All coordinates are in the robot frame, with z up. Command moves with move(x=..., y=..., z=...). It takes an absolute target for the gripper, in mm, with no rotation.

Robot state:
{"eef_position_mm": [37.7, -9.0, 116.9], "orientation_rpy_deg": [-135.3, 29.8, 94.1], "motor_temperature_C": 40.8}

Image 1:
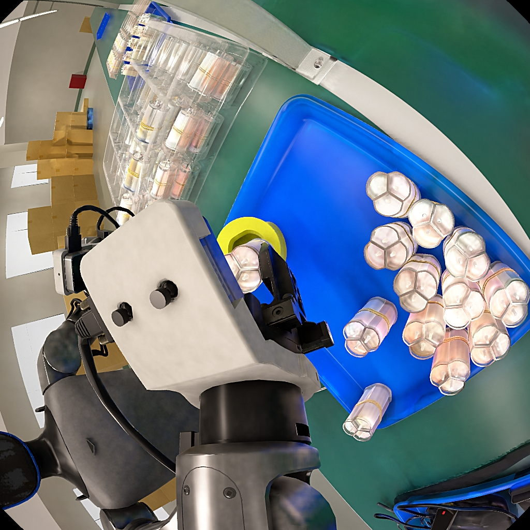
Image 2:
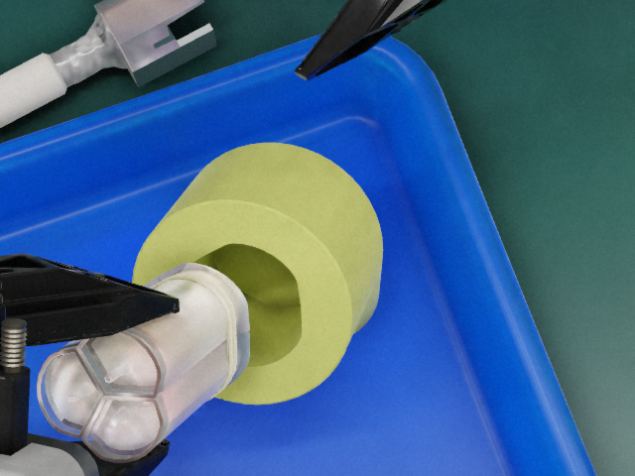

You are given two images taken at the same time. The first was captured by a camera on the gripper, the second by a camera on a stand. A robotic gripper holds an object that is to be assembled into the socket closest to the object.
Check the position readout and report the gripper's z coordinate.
116.9 mm
